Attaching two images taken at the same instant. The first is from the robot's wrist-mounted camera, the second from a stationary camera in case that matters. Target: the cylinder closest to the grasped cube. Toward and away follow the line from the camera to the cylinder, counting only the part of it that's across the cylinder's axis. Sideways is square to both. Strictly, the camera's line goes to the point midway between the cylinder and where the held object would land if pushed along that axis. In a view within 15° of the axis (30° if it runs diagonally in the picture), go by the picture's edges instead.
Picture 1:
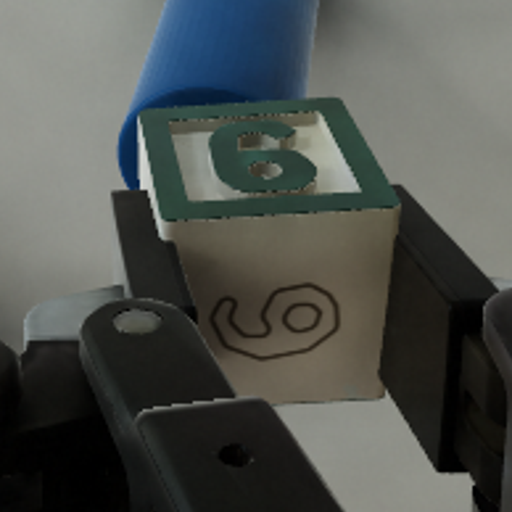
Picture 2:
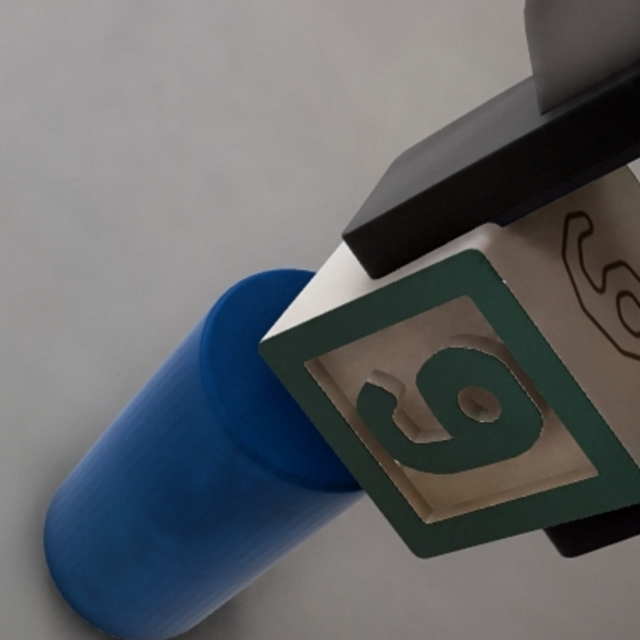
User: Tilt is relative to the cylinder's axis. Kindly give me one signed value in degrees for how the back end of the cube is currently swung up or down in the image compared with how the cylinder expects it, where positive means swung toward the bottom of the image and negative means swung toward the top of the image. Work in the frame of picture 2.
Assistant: +15°
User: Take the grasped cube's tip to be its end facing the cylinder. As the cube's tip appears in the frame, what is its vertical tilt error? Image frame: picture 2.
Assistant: Tip tilted up
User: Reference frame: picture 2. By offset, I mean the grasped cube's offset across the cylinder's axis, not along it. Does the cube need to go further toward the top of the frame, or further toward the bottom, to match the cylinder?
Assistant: Further toward the top
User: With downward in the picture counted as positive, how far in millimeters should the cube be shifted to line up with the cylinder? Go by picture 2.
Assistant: -5.6 mm
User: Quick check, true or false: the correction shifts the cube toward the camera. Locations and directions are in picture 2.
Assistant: True
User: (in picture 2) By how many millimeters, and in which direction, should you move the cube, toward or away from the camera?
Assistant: 2.1 mm toward the camera
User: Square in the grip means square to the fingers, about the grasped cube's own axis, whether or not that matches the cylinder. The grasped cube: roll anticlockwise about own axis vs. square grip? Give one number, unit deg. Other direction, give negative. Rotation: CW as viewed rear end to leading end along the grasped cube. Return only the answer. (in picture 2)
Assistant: +2
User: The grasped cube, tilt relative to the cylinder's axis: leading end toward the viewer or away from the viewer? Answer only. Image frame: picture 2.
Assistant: toward
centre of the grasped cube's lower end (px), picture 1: (236, 190)
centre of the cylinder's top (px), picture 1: (204, 164)
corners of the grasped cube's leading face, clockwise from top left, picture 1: (136, 108), (339, 96), (330, 267), (140, 278)
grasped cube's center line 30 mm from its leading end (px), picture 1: (279, 313)
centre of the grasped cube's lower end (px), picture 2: (393, 372)
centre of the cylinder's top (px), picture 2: (318, 372)
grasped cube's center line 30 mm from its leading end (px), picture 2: (616, 286)
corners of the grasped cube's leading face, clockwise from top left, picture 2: (370, 201), (513, 394), (417, 562), (252, 345)
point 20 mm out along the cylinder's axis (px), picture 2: (403, 292)
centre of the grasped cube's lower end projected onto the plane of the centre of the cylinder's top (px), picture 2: (361, 399)
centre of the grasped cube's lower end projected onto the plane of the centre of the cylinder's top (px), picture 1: (241, 161)
